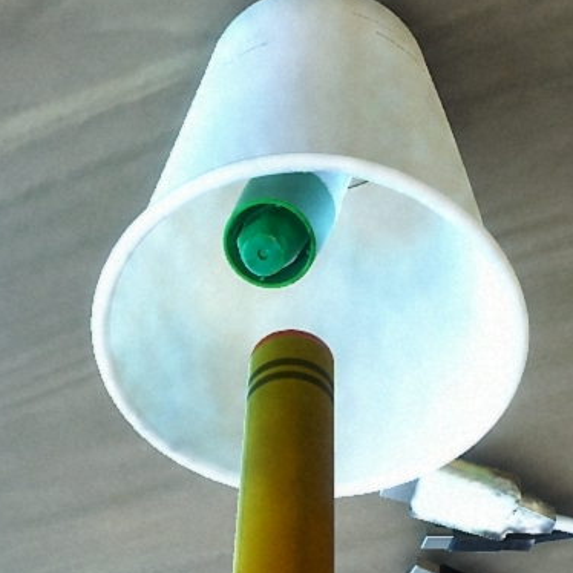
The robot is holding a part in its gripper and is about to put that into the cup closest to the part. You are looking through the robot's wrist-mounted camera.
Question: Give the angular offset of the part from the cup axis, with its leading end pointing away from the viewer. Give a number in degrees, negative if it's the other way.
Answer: 1
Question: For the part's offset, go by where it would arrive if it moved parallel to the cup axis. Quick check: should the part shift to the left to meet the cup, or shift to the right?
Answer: It should shift to the right.
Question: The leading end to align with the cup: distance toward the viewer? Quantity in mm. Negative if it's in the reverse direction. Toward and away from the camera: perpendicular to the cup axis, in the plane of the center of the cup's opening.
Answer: -11.4
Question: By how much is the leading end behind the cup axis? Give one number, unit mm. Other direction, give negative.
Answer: -11.4
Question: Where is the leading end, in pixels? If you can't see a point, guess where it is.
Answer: (292, 360)
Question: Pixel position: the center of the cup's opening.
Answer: (307, 346)
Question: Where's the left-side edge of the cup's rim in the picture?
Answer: (104, 340)
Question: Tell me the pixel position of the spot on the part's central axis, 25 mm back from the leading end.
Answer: (288, 452)
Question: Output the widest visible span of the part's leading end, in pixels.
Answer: 84
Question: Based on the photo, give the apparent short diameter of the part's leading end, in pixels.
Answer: 64
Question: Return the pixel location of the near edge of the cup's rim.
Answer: (313, 174)
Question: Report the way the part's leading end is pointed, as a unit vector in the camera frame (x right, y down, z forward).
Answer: [0.02, -0.61, 0.79]
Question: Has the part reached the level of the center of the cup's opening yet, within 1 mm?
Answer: no
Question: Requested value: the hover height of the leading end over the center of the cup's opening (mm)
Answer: 18.0
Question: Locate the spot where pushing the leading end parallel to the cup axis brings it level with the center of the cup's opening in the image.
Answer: (294, 301)
